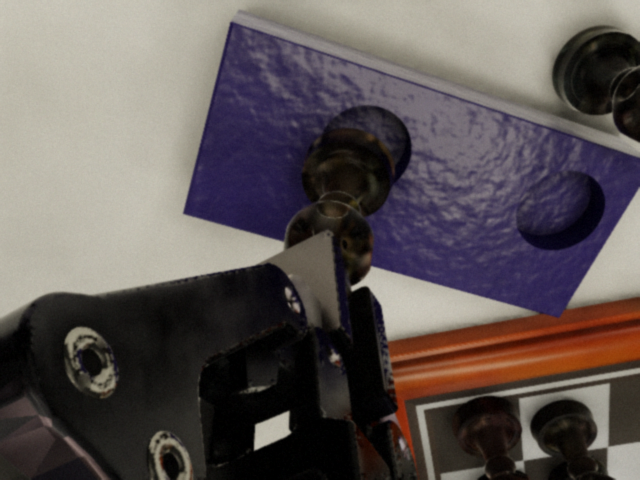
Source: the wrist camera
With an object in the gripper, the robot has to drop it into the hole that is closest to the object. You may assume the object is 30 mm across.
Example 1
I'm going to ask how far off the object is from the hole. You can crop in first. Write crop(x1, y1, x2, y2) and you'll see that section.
crop(240, 30, 450, 240)
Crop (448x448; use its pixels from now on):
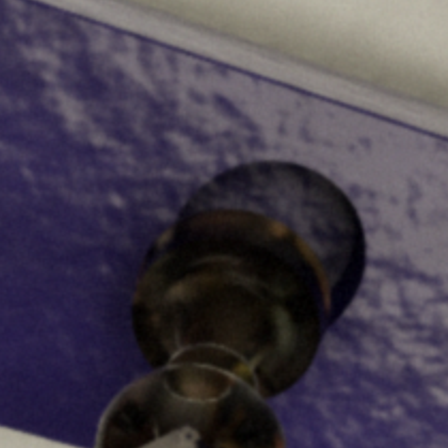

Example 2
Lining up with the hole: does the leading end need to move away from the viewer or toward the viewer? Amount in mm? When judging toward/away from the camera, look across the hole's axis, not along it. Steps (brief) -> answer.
Leading end at x=234, y=295, hole at x=266, y=258
Gap along the axis ≈ 4.4 mm
Pushed straight in, it lands at x=232, y=284
Its miss has a component of 17.8 px away from the viewer
Scale that way ≈ 5.99 px/mm
Offset = 17.8 / 5.99 = 3.0 mm
Answer: 3.0 mm toward

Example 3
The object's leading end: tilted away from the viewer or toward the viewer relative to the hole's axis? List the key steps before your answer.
Leading end at x=234, y=295
30 mm back along its center line: x=202, y=399
If it were straight, that would be at x=248, y=376
The difference has a component of 14.9 px away from the viewer
At about 6.67 px/mm, that's 14.9 / 6.67 = 2.2 mm
Its rear end leans asin(2.2 / 30) = 4° that way, so its leading end points toward the viewer
Answer: toward

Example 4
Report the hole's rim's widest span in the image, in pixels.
201

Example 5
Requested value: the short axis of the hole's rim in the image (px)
187

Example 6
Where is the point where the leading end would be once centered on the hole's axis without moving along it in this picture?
x=269, y=268
